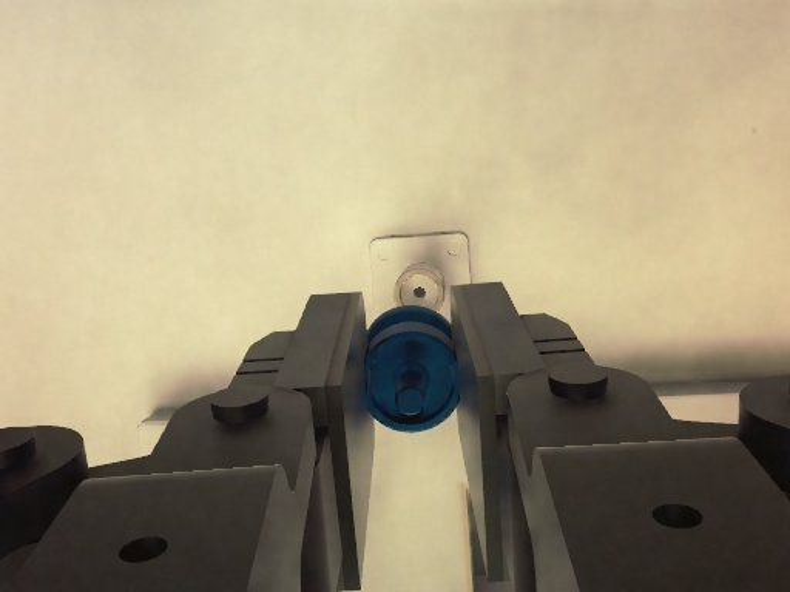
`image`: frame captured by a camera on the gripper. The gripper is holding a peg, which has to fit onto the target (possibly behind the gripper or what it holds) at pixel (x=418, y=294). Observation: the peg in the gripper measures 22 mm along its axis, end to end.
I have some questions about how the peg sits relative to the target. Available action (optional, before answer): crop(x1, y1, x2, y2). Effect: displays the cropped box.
crop(270, 180, 520, 430)
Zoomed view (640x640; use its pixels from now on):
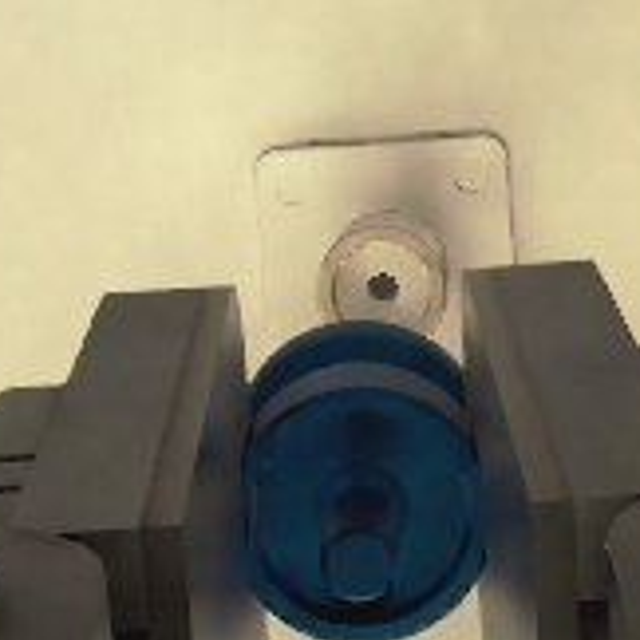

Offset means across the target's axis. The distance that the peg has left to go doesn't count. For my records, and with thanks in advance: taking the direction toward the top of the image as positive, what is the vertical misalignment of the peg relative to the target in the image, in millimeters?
-6.9 mm

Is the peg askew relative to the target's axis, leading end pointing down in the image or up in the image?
up

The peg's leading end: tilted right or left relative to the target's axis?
left

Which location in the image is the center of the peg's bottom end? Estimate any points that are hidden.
(362, 437)

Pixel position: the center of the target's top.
(379, 292)

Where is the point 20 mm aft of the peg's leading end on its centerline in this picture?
(363, 550)

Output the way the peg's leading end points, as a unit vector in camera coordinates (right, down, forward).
[0.02, -0.21, 0.98]

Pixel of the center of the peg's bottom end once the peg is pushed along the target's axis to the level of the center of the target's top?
(375, 405)

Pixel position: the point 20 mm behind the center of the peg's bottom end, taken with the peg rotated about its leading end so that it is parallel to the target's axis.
(336, 502)

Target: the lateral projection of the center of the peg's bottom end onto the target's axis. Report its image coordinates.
(367, 313)
